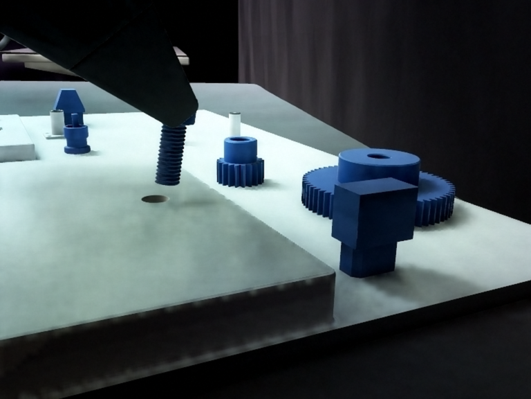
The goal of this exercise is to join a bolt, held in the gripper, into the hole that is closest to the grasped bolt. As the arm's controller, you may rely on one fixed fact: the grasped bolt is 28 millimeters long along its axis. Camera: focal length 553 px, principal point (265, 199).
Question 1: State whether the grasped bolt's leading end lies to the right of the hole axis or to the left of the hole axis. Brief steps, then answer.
Bottom at (167, 182), hole at (155, 198)
Gap along the axis ≈ 6.1 mm
Pushed straight in, it lands at (167, 200)
Its miss has a component of 12.1 px to the right
Scale that way ≈ 3.05 px/mm
Offset = 12.1 / 3.05 = 4.0 mm
So: Right
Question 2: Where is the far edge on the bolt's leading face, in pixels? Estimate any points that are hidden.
(166, 179)
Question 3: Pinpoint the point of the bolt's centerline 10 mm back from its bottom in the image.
(170, 152)
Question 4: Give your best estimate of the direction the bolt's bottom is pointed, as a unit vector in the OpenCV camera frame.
[-0.17, 0.95, 0.26]
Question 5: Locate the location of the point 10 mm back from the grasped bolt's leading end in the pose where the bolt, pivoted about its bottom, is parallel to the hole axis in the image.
(166, 152)
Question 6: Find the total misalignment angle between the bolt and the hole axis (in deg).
8
